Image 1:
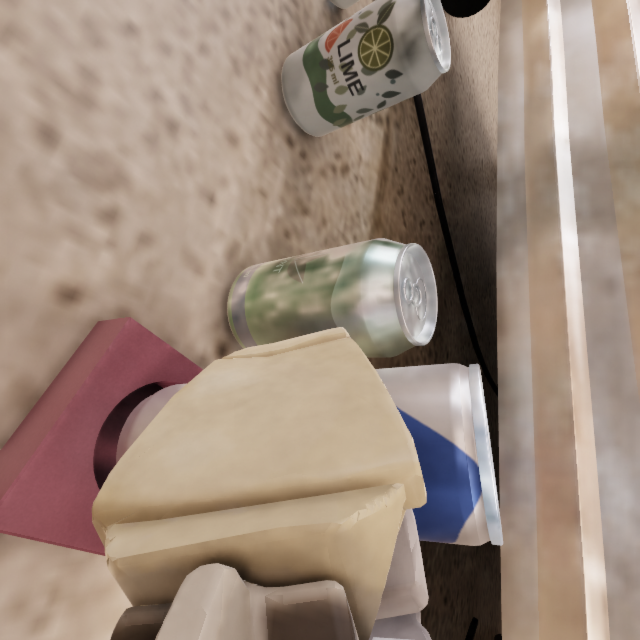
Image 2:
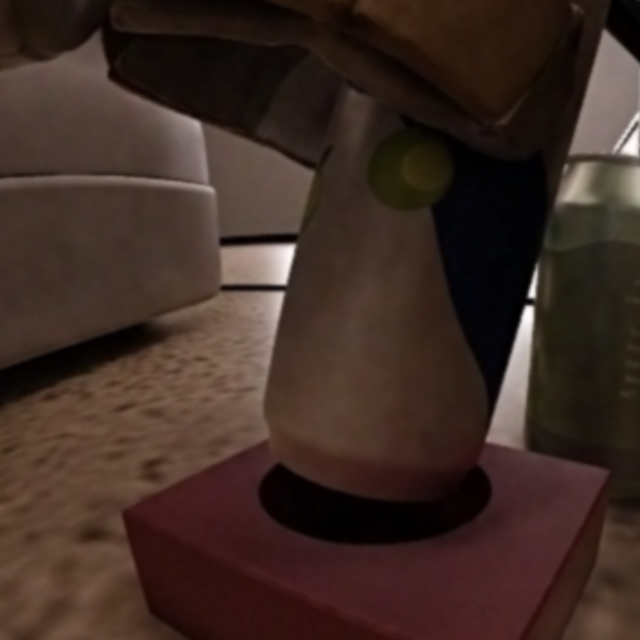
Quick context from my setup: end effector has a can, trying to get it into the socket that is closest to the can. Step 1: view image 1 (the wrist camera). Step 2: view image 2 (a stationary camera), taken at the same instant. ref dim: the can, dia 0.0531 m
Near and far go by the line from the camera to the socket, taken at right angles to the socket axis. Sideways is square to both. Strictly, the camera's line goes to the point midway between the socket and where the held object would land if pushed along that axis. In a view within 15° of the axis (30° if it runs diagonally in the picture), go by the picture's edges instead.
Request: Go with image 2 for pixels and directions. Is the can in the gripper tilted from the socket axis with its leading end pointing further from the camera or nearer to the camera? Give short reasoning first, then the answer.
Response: If it were straight, the can would be seen about 66° from end-on
It's seen about 71° from end-on
Its back end leans 71 - 66 = 5° further from the camera, so its leading end points nearer to the camera
Final answer: Nearer

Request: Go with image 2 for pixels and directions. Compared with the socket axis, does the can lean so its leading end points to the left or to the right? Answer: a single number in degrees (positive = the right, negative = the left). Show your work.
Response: Leading end at (365, 460)
50 mm back along its center line: (415, 255)
If it were straight, that would be at (365, 249)
The difference has a component of 51.1 px to the right
At about 4.54 px/mm, that's 51.1 / 4.54 = 11.3 mm
Its back end leans asin(11.3 / 50) = 13° that way, so its leading end points to the left
Final answer: -13
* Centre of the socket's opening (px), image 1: (160, 444)
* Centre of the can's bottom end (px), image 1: (162, 445)
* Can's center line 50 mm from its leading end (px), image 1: (258, 446)
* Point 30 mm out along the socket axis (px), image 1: (201, 454)
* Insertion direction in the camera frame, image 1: [-0.81, 0.06, 0.59]
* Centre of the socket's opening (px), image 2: (375, 481)
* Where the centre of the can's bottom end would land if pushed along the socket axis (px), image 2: (365, 480)
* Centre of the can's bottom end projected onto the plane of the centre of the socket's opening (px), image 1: (156, 444)
